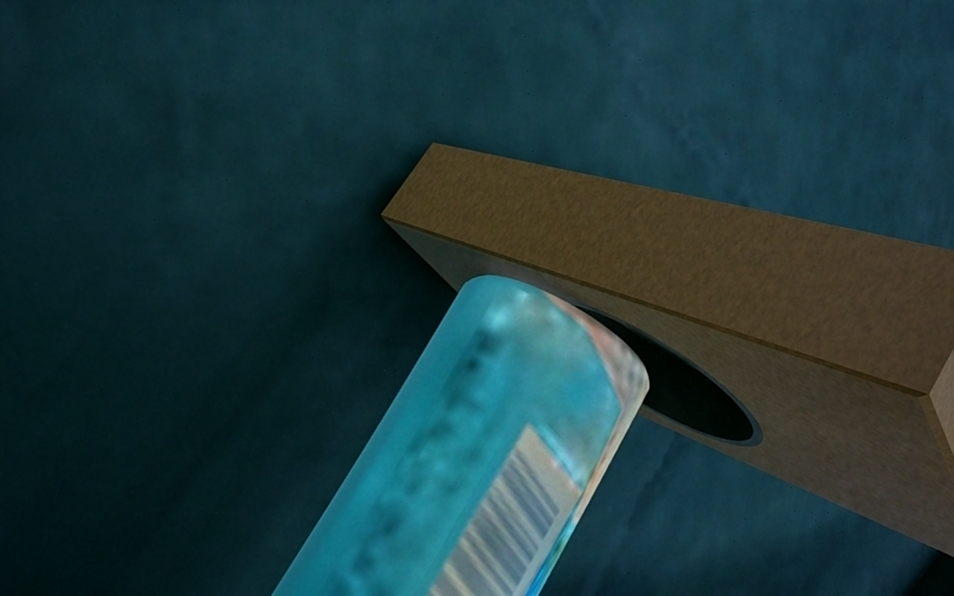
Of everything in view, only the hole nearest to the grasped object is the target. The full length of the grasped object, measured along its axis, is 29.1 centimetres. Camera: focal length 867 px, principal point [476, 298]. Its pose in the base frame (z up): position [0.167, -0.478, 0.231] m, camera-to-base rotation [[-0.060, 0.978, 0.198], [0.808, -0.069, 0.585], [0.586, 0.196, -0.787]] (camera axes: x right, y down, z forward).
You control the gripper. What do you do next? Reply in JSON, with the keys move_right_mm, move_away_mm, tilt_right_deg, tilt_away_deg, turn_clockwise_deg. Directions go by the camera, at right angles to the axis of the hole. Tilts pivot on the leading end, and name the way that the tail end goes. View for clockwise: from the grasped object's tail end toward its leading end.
{"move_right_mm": 19.6, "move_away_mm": 1.1, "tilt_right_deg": -3, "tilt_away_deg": 2, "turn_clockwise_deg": 0}

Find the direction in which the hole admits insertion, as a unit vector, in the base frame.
[-0.78, 0.62, 0.00]

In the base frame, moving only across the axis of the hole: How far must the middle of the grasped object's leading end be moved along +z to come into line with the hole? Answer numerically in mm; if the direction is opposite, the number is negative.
+13

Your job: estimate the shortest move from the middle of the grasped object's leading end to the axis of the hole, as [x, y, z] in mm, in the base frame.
[9.0, 11.4, 13.2]

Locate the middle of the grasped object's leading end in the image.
[560, 331]

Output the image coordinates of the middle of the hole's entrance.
[643, 373]

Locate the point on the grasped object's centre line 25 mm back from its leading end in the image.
[501, 431]

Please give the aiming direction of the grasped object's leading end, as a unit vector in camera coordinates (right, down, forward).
[0.51, -0.82, 0.25]

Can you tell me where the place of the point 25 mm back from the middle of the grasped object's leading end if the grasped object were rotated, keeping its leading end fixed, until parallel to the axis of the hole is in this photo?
[496, 428]

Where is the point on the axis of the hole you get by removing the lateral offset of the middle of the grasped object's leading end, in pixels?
[638, 381]

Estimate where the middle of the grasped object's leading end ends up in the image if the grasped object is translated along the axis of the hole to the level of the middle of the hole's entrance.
[565, 323]
